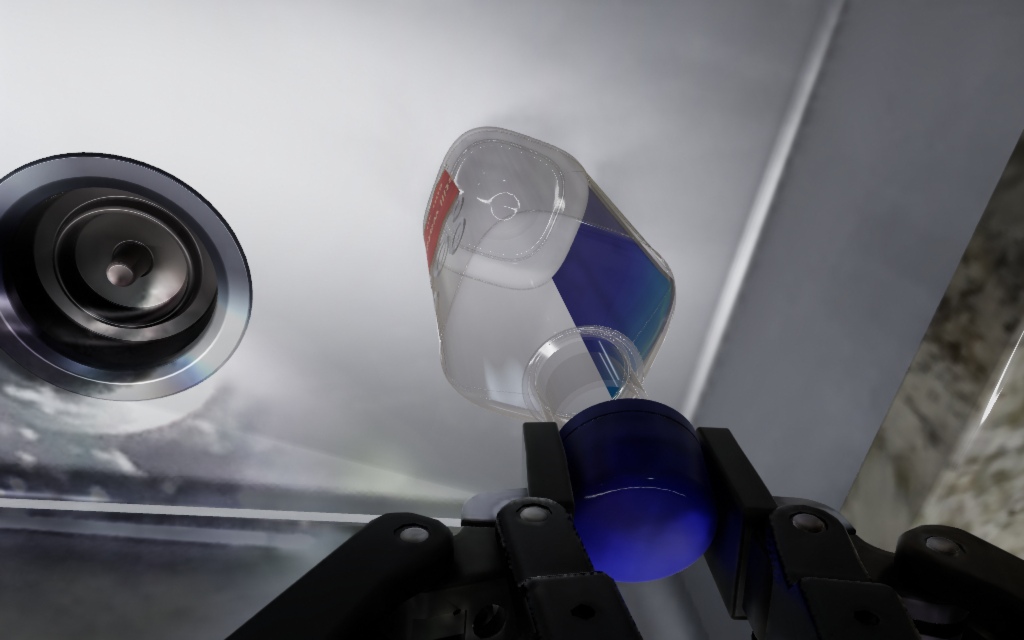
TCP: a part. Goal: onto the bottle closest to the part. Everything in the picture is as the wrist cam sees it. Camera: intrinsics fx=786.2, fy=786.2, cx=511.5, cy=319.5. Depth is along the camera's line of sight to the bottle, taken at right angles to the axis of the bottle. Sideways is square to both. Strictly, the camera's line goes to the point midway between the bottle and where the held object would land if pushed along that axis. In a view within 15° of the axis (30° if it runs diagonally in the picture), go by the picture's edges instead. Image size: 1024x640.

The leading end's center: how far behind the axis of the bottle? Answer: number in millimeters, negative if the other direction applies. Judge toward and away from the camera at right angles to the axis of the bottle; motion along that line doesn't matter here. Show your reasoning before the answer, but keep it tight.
Leading end at (624, 455), bottle at (603, 426)
Gap along the axis ≈ 20.5 mm
Pushed straight on, it lands at (600, 403)
Its miss has a component of 21.8 px toward the viewer
Scale that way ≈ 3.48 px/mm
Offset = 21.8 / 3.48 = 6.3 mm
Answer: -6.3
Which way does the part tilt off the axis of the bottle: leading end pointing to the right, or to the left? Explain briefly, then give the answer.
Leading end at (624, 455)
20 mm back along its center line: (636, 528)
If it were straight, that would be at (653, 517)
The difference has a component of 20.2 px to the left
At about 5.32 px/mm, that's 20.2 / 5.32 = 3.8 mm
Its back end leans asin(3.8 / 20) = 11° that way, so its leading end points to the right
Answer: Right
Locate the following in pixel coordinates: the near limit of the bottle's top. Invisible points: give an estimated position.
(584, 385)
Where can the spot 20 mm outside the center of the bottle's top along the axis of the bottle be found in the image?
(626, 477)
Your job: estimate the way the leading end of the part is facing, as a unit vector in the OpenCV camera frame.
[0.00, -0.55, 0.83]
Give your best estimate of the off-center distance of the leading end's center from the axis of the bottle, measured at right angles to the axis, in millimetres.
6.4 mm
